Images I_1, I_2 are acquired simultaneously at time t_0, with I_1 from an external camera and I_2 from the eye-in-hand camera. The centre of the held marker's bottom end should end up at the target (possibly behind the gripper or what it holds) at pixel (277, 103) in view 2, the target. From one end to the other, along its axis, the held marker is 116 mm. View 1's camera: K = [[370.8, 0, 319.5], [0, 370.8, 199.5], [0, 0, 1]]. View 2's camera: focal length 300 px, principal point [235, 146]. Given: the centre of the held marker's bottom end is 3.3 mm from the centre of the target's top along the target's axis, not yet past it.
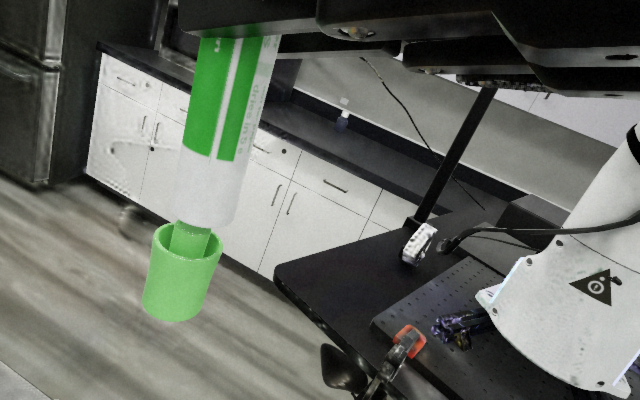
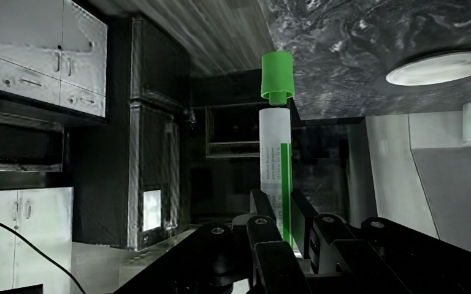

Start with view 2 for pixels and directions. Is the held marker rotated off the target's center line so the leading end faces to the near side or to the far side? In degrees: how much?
near side, 4°
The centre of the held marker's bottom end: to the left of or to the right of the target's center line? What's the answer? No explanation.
left
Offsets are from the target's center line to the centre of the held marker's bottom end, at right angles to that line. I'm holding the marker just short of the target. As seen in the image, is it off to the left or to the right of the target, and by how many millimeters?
To the left, 2.0 mm
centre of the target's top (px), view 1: [193, 225]
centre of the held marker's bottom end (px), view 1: [202, 213]
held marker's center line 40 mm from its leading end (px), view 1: [235, 65]
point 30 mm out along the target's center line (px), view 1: [222, 122]
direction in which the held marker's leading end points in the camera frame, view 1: [-0.30, 0.89, 0.34]
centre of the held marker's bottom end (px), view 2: [274, 109]
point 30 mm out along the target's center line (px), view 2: [279, 157]
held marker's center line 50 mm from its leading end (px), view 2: [276, 200]
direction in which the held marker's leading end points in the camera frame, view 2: [-0.02, -1.00, 0.03]
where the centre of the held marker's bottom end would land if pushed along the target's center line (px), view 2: [274, 104]
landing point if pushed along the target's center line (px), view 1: [199, 223]
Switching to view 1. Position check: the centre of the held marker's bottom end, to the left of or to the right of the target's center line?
right
